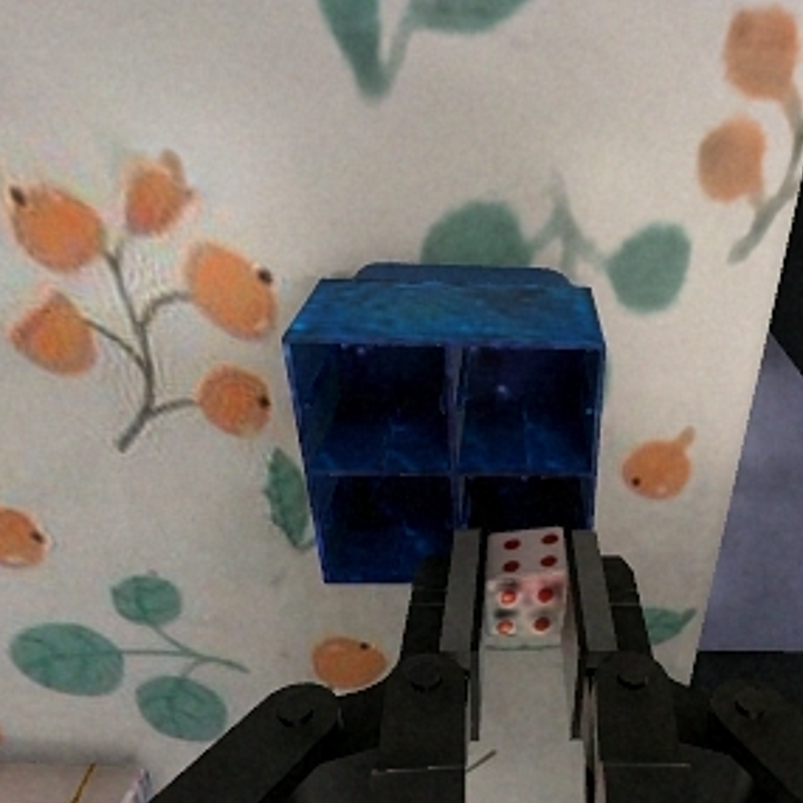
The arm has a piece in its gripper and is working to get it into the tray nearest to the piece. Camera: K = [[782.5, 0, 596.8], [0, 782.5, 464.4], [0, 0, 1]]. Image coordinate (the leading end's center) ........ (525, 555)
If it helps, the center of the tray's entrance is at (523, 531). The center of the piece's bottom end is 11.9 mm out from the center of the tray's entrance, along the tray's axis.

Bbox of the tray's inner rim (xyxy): [457, 476, 590, 580]
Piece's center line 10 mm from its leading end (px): (526, 586)
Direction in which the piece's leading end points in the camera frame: [-0.10, -0.53, 0.84]
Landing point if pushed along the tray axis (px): (524, 523)
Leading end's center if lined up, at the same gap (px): (524, 563)
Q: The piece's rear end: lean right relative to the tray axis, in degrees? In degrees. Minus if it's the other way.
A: 0
